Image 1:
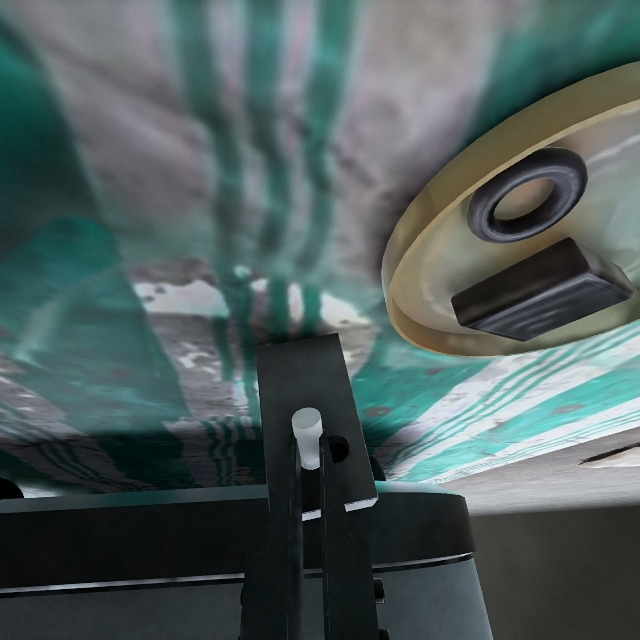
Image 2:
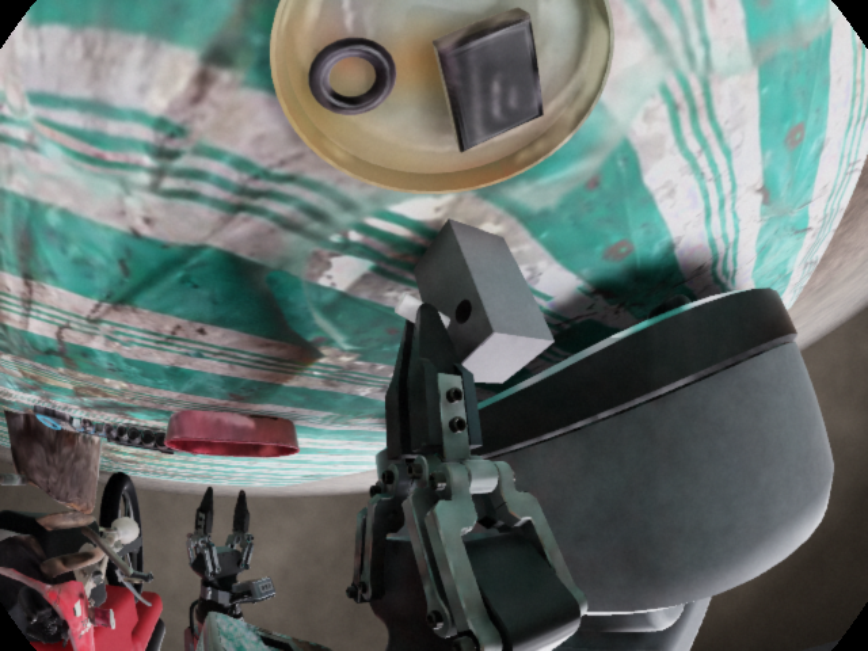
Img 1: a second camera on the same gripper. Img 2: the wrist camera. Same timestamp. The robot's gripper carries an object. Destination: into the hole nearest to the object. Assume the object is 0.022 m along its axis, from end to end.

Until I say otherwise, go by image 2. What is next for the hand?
Tilt the object's back end 18° down in the image and 17° towards the camera, pivoting on its leading end. Shift the object 0.8 cm up in the image and 0.4 cm towards the camera. Then push it straight in.
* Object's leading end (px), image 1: (312, 459)
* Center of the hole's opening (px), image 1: (334, 448)
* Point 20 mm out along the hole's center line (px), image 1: (332, 435)
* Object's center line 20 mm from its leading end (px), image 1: (303, 421)
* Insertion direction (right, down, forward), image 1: [0.07, 0.54, 0.84]
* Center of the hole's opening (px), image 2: (463, 311)
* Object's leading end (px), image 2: (444, 327)
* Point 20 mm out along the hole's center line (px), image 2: (422, 304)
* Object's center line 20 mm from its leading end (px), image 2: (403, 305)
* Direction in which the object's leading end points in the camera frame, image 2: [0.86, 0.44, 0.25]
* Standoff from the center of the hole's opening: 0.5 cm
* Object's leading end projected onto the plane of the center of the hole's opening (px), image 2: (454, 328)
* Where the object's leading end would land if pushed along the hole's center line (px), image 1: (314, 462)
